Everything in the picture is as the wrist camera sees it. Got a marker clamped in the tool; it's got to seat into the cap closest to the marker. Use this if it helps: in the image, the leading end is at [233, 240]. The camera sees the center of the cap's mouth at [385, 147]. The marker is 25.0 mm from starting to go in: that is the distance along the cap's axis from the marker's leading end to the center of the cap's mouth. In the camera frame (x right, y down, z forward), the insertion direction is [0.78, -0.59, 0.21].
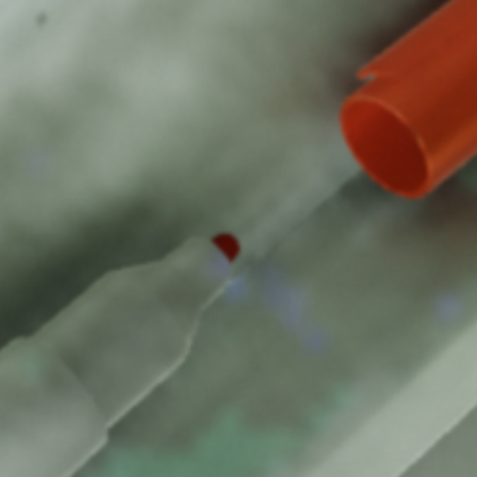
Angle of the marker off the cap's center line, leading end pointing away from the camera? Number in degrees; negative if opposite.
6.2

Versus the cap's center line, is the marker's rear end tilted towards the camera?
Yes

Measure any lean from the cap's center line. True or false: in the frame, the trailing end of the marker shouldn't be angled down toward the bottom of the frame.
True

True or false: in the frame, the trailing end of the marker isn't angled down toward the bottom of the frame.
False

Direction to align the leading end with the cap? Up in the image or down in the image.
Down

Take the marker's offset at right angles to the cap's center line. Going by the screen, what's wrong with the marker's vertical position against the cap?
It's high

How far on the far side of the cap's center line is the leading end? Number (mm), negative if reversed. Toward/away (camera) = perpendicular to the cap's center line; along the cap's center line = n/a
-2.1
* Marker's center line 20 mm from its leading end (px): [120, 338]
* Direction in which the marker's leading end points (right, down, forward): [0.73, -0.61, 0.31]
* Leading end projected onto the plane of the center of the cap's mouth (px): [379, 126]
